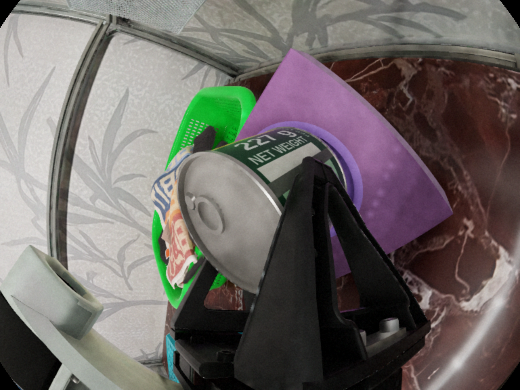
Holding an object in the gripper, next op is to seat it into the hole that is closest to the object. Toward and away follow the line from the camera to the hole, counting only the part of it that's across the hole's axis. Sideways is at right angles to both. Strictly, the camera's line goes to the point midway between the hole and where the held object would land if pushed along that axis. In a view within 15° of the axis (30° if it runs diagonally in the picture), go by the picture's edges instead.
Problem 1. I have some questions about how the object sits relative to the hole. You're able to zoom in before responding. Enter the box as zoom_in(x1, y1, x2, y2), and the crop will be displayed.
zoom_in(190, 80, 390, 280)
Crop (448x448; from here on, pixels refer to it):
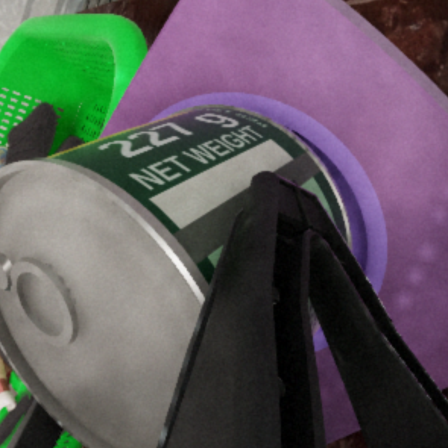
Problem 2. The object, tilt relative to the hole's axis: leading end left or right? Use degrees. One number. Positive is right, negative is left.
7
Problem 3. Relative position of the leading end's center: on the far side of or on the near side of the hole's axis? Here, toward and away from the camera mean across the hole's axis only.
Near side
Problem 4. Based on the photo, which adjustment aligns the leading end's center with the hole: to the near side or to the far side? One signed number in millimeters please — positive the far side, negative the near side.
5.2
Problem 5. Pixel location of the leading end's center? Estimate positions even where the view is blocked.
x=227, y=233
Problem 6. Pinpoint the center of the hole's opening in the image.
x=238, y=240
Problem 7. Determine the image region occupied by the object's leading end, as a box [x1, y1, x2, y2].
[128, 103, 353, 344]
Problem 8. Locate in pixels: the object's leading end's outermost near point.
x=306, y=143
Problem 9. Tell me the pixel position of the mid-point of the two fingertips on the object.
x=171, y=275
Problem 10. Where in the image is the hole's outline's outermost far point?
x=176, y=305
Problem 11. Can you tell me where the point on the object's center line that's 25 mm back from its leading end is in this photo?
x=176, y=270
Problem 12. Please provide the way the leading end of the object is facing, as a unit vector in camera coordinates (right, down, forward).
[0.61, -0.40, 0.68]
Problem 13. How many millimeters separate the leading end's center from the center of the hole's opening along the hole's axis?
8.7 mm
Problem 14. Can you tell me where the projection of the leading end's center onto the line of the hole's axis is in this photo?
x=227, y=252
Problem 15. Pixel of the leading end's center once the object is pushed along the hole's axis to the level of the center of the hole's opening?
x=239, y=221
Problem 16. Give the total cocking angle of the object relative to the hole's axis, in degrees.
7
